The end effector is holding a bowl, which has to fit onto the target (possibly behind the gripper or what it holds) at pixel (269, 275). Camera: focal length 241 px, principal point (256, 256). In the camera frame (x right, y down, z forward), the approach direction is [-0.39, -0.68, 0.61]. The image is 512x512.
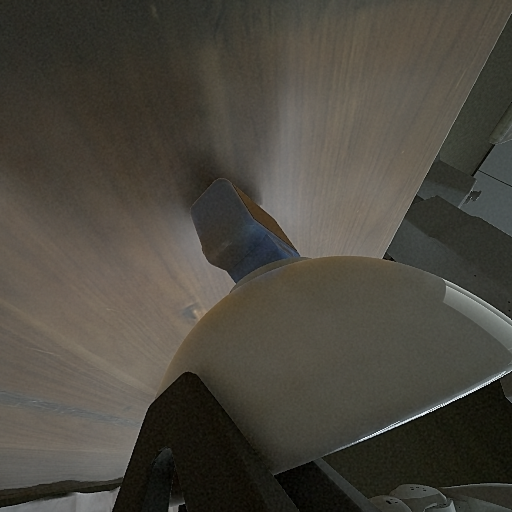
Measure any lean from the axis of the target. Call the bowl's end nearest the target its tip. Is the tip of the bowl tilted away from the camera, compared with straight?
No
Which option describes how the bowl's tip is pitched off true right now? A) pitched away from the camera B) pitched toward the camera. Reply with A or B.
B
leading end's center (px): (275, 287)
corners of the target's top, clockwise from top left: (239, 286), (278, 251), (297, 264), (261, 294)
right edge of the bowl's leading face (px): (321, 267)
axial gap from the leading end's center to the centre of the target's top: 8.3 mm
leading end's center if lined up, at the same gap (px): (275, 286)
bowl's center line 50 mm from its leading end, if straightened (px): (327, 376)
